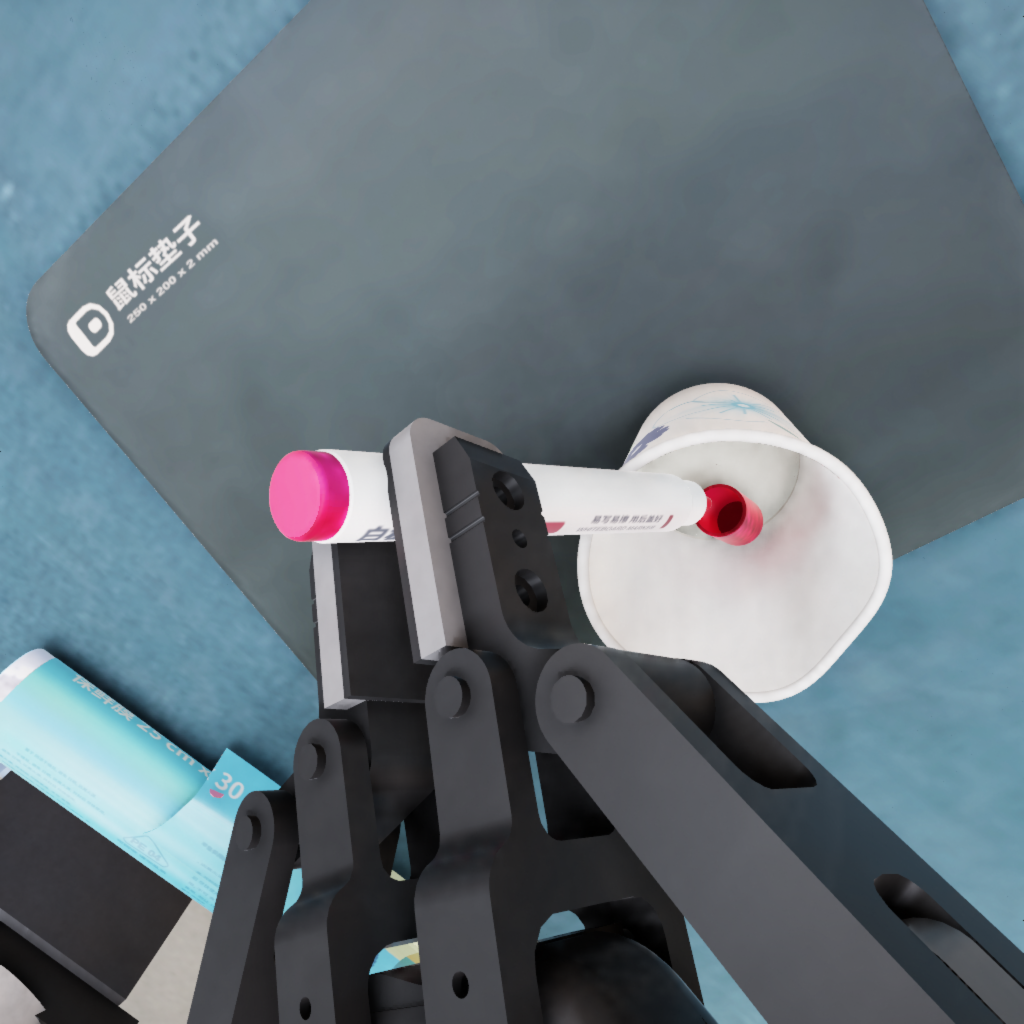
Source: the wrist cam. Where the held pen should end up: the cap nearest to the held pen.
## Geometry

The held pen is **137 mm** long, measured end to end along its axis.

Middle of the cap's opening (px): x=718, y=510
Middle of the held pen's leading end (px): x=707, y=503
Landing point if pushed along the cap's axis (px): x=718, y=509
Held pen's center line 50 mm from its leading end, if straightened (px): x=657, y=474
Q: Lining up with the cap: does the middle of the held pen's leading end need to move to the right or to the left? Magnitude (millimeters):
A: 0 mm
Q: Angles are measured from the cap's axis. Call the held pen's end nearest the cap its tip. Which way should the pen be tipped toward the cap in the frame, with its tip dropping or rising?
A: dropping
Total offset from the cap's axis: 0 mm
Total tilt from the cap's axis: 14°
